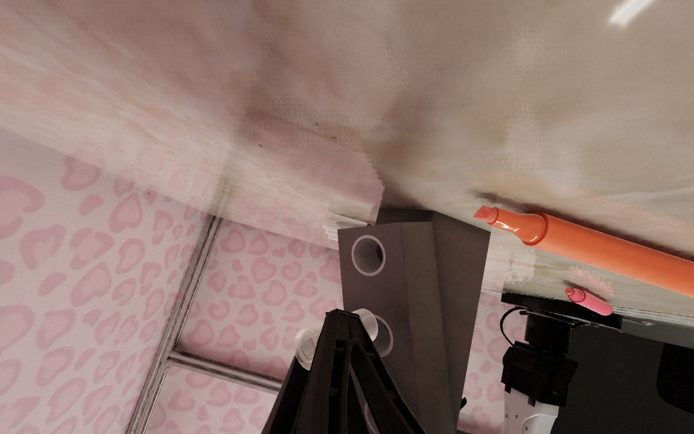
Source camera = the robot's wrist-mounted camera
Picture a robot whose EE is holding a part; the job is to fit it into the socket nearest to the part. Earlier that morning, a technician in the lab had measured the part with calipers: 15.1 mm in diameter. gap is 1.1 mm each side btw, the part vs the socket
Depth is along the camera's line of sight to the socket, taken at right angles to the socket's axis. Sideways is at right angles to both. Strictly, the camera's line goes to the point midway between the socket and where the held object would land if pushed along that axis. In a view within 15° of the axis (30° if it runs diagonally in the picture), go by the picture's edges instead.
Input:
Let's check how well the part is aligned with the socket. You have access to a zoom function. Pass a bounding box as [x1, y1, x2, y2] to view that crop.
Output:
[270, 250, 420, 400]
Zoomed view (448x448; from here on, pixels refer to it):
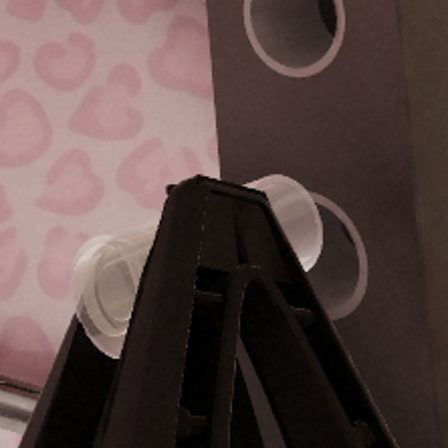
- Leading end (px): (284, 223)
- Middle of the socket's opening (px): (312, 254)
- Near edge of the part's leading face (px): (316, 204)
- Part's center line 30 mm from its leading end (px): (143, 279)
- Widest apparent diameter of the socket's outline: 116 px
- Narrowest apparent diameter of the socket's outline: 83 px
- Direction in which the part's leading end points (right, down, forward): [0.67, 0.04, 0.74]
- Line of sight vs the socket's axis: 39 degrees
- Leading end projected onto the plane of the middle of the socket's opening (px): (305, 212)
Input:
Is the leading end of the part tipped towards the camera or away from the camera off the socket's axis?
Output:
Towards
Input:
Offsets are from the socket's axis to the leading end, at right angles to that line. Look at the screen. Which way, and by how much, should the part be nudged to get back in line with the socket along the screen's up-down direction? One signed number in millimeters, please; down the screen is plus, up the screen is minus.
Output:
+6.1 mm
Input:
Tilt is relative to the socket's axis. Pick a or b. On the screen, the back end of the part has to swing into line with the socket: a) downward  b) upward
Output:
a
